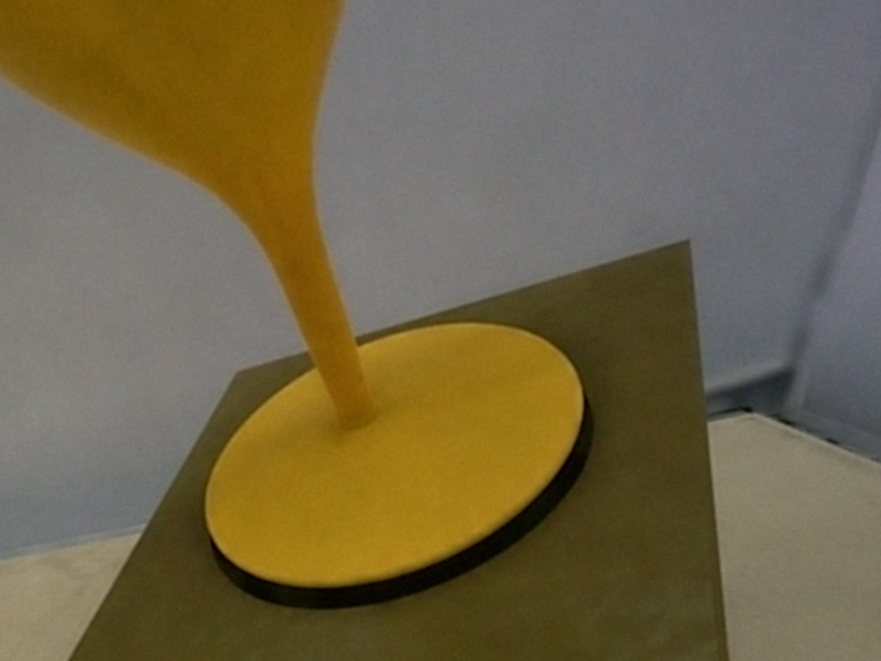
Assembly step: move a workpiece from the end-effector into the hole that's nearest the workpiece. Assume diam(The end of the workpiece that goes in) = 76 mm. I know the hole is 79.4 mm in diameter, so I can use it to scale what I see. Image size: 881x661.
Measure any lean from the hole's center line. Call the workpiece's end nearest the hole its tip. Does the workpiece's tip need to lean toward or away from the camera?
It needs to lean toward the camera.

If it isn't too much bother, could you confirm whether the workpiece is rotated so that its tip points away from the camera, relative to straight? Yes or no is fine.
Yes

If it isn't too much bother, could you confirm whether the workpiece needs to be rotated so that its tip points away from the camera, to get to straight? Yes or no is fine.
No
